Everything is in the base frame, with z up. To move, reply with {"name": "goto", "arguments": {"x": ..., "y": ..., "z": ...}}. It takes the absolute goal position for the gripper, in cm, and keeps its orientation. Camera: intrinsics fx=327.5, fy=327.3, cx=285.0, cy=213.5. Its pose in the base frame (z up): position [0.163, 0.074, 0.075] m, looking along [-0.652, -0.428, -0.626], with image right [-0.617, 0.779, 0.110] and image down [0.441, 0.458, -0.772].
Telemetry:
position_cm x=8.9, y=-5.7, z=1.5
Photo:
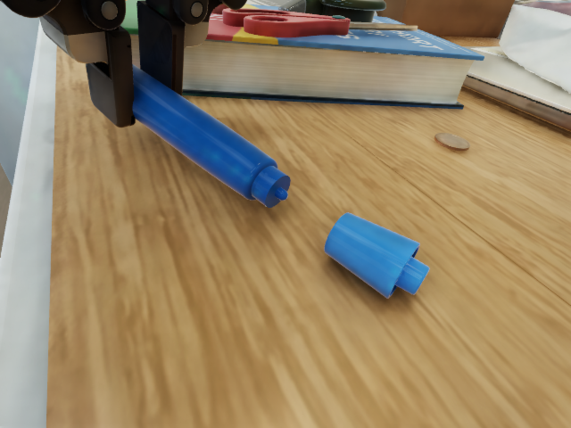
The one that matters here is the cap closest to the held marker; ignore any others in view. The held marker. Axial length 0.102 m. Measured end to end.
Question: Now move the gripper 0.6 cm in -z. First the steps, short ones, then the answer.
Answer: Now at x=8.9, y=-5.7, z=1.5
Move by x=0.0, y=0.0, z=-0.6
x: 8.9 + 0.0 = 8.9
y: -5.7 + 0.0 = -5.7
z: 1.5 - 0.6 = 0.9
So: {"name": "goto", "arguments": {"x": 8.9, "y": -5.7, "z": 0.9}}
